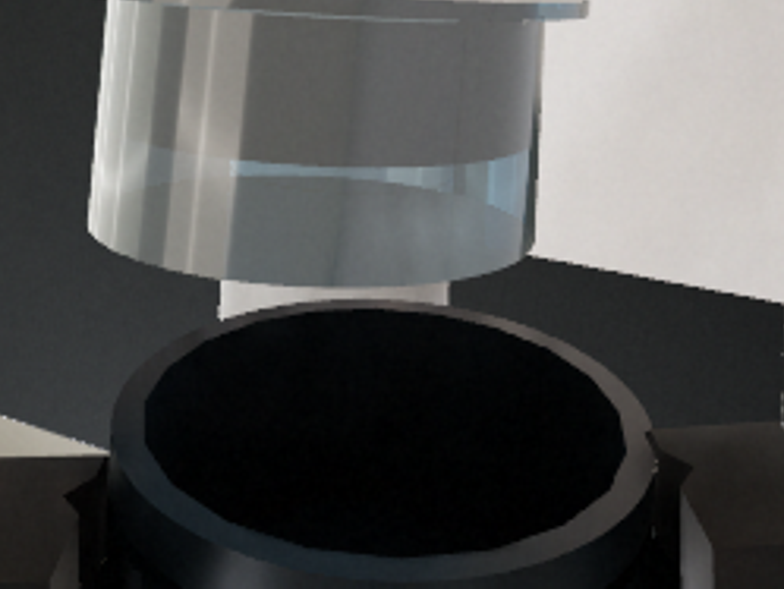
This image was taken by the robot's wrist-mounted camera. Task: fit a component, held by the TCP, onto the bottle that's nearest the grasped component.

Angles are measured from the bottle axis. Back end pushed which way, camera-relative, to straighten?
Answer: Toward the camera.
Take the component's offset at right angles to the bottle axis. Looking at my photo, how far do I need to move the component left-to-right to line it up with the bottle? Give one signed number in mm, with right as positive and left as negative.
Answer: -6.1 mm
